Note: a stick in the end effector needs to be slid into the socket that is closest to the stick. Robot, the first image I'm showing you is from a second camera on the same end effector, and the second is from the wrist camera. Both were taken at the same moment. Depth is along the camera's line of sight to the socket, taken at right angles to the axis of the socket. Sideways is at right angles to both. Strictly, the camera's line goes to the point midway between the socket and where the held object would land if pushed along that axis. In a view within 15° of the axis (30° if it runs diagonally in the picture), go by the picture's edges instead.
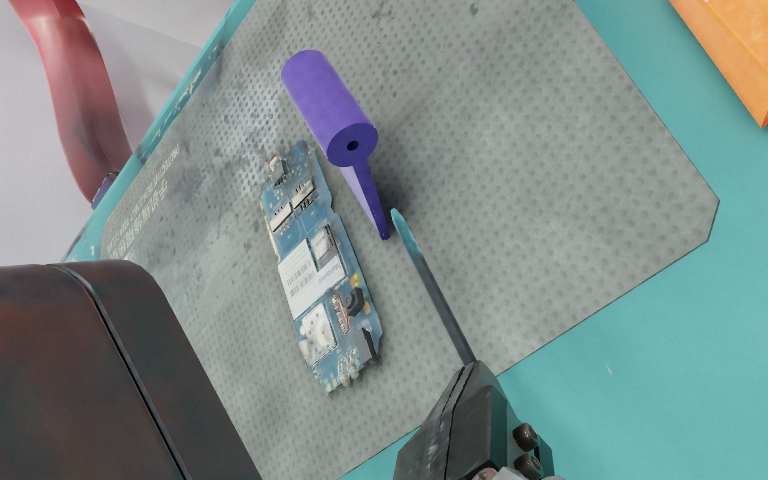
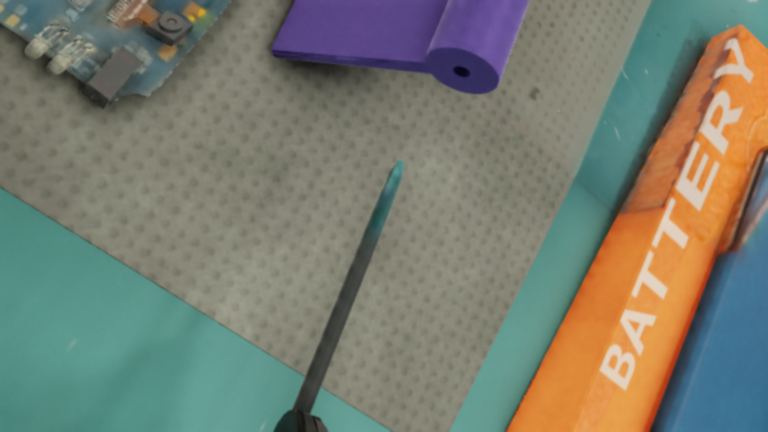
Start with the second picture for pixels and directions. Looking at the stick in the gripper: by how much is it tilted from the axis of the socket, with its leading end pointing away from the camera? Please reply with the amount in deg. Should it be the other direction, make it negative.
6.2
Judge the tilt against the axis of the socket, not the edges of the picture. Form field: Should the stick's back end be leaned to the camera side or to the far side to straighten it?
The back end should be leaned 6.2° to the far side.
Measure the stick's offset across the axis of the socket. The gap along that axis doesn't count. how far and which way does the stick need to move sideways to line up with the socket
5.7 mm right
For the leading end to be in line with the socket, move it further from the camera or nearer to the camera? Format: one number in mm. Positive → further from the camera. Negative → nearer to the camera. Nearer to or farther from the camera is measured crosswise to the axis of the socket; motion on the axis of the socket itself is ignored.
-4.1
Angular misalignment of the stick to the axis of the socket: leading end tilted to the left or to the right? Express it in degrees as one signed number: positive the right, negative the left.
-0.4
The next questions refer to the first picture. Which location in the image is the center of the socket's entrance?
(352, 145)
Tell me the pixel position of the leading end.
(393, 210)
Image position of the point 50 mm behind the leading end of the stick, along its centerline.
(455, 333)
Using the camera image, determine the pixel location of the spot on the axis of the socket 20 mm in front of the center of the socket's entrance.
(378, 184)
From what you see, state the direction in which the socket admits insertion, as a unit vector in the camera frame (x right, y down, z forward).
[-0.43, -0.71, 0.55]
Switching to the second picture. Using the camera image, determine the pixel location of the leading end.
(400, 162)
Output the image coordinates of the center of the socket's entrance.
(461, 71)
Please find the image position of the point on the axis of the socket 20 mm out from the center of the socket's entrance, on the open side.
(434, 140)
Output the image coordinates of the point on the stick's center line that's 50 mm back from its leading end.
(322, 357)
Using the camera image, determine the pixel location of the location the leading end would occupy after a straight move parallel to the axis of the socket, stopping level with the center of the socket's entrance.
(437, 71)
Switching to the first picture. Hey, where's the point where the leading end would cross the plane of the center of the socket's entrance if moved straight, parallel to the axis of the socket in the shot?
(359, 157)
